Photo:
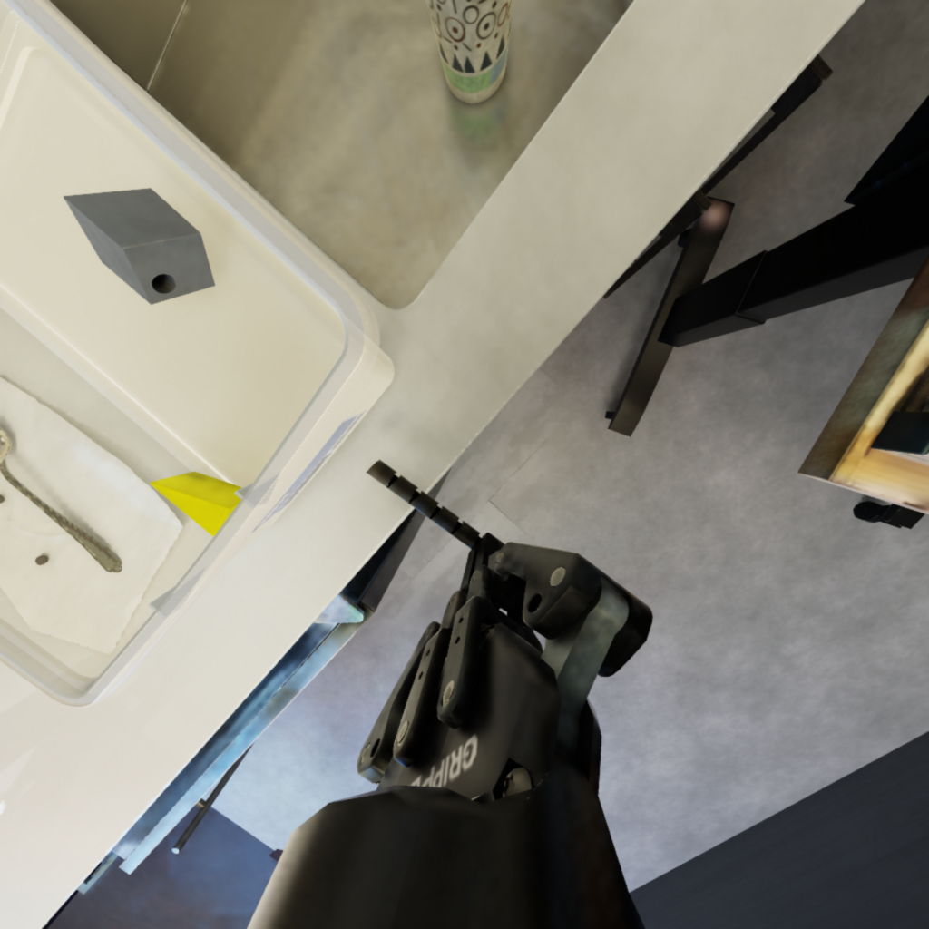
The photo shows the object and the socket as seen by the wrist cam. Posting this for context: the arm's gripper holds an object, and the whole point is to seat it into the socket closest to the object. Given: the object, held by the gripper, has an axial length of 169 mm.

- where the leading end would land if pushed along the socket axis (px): (164, 283)
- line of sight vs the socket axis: 46°
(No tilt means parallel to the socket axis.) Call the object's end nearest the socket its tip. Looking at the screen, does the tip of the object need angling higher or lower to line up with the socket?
Higher
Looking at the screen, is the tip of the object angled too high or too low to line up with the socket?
Too low
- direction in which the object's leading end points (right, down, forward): [-0.80, -0.60, -0.07]
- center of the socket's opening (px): (164, 284)
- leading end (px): (371, 465)
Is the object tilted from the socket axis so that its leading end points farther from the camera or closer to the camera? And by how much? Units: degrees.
farther, 1°
